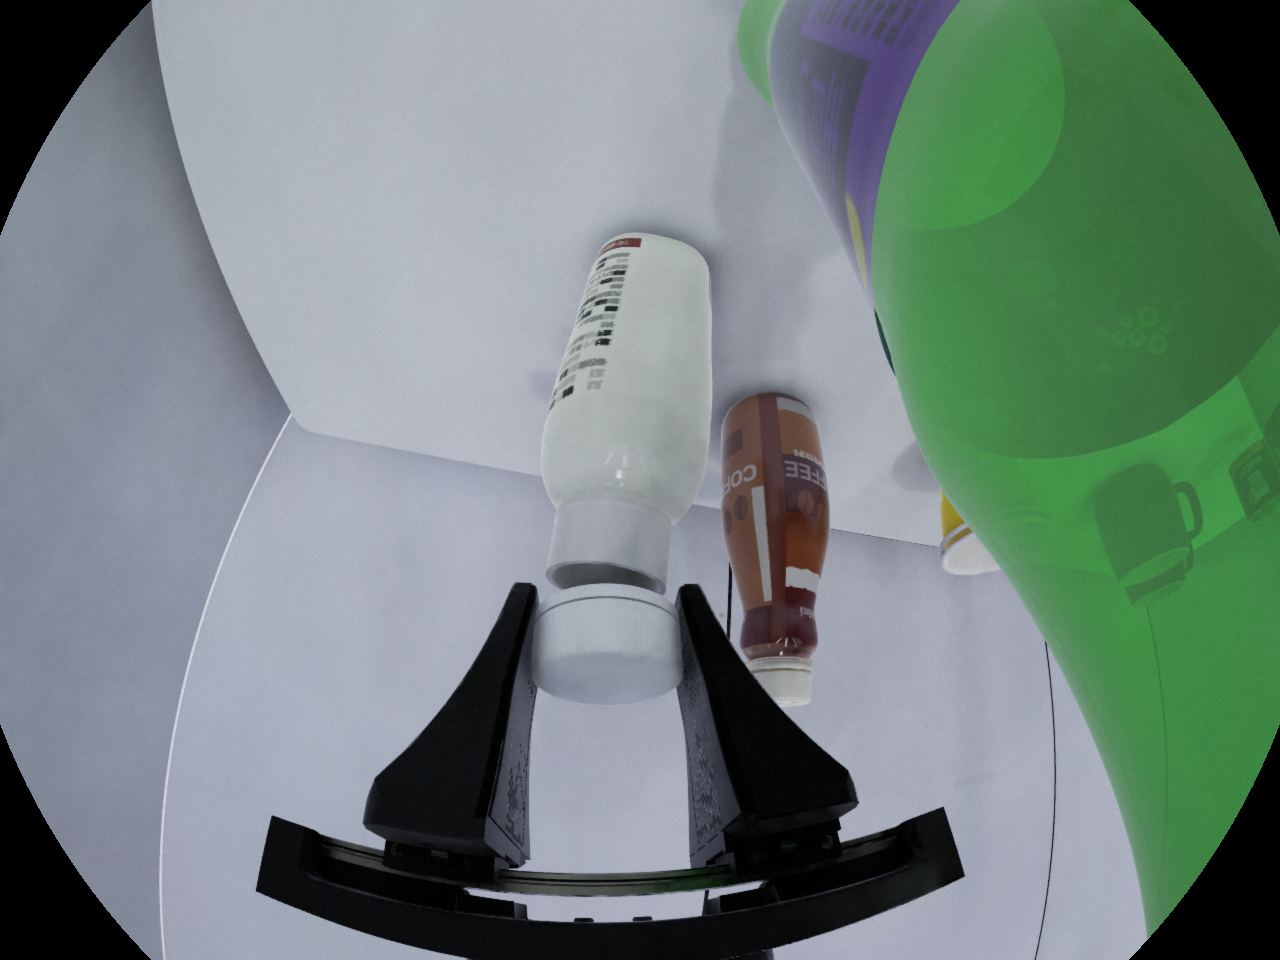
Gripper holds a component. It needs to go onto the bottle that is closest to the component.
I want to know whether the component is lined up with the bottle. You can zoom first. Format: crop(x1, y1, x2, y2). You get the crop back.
crop(490, 460, 760, 730)
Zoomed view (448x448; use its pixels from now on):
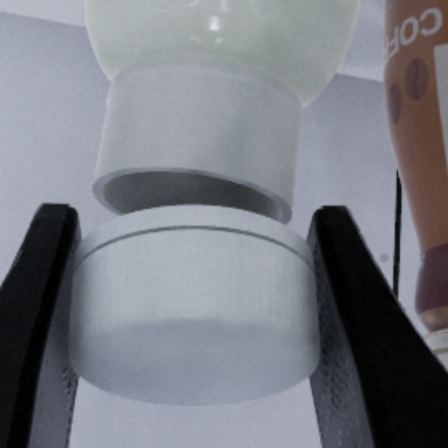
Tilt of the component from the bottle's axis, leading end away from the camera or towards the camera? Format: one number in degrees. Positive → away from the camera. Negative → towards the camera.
15.1
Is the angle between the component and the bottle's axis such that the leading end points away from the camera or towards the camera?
away
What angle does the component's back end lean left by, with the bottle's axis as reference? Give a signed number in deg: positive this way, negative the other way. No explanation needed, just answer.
-6.5
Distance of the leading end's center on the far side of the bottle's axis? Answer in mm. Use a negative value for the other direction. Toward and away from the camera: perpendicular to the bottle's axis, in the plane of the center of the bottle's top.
1.6
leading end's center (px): (193, 271)
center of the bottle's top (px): (191, 206)
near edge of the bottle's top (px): (195, 169)
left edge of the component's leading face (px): (74, 265)
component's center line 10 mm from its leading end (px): (194, 326)
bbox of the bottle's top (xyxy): [91, 166, 291, 237]
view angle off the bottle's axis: 71.0°
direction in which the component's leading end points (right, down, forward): [-0.04, -0.69, 0.73]
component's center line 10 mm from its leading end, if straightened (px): (186, 330)
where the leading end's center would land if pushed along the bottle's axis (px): (201, 211)
